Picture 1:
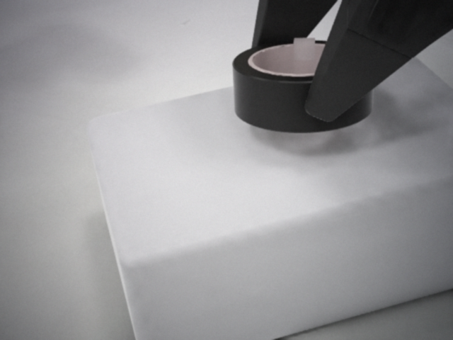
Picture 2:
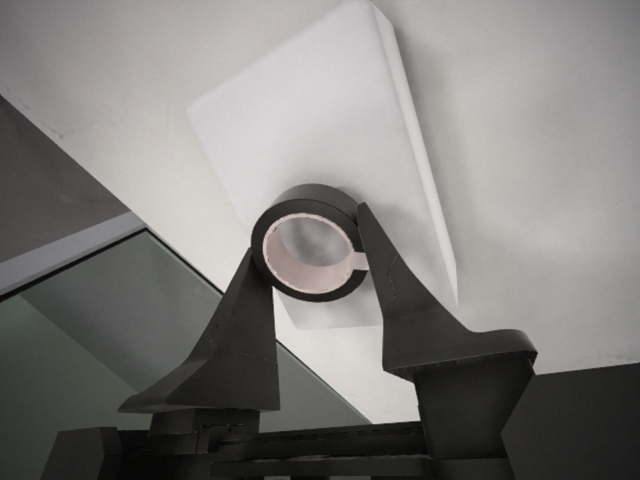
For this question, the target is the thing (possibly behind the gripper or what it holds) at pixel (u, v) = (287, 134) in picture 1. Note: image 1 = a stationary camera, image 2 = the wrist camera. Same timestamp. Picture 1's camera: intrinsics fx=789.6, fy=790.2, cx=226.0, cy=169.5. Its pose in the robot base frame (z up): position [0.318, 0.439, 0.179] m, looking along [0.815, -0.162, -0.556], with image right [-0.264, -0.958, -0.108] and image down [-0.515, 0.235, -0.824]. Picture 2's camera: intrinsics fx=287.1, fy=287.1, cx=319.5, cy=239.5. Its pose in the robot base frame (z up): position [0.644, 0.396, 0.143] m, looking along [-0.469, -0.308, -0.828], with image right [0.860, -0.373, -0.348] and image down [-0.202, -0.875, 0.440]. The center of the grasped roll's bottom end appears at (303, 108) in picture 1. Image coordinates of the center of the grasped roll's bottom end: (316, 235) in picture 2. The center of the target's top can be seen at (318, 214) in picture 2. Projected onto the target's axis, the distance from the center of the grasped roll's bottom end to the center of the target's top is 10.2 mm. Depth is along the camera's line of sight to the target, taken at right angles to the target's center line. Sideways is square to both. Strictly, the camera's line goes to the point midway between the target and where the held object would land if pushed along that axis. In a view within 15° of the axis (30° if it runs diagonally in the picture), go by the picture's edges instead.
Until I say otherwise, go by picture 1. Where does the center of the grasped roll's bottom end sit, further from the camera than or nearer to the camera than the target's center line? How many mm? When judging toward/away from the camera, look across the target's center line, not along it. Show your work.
Picture 1: leading end at (303, 108), target at (287, 134)
Picture 2: leading end at (316, 235), target at (318, 214)
Let g be the gap along the axis, d the offset away from picture 1's camera, and s the offset to the right in picture 1
s ≈ 6.7 mm
In picture 1 it looks 9.8 mm out along the axis: 0.85 g + 0.53 d - 0.01 s = 9.8
In picture 2 it looks 7.9 mm out along the axis: 0.51 g - 0.62 d + 0.6 s = 7.9
Solving: g = 10.3 mm, d = 2.2 mm
=> further, 2.2 mm

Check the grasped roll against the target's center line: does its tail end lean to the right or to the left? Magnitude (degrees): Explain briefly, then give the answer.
Leading end at (303, 108)
20 mm back along its center line: (302, 58)
If it were straight, that would be at (300, 62)
The difference has a component of 2.7 px to the right
At about 2.64 px/mm, that's 2.7 / 2.64 = 1.0 mm
Its tail end leans asin(1.0 / 20) = 3° that way, so its leading end points to the left
=> right, 3°

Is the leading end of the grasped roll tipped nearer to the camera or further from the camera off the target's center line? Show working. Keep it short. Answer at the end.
If it were straight, the grasped roll would be seen about 60° from end-on
It's seen about 69° from end-on
Its tail end leans 69 - 60 = 9° further from the camera, so its leading end points nearer to the camera
=> nearer
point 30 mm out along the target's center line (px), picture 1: (282, 66)
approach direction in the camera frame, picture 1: [0.11, 0.82, 0.56]
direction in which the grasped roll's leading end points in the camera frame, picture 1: [0.05, 0.91, 0.42]
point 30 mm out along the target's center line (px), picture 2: (294, 240)
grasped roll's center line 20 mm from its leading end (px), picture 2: (307, 256)
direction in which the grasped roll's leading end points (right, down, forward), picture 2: [0.19, -0.49, 0.85]
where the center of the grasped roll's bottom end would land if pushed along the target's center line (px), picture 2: (323, 226)
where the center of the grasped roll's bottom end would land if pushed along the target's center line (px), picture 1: (304, 130)
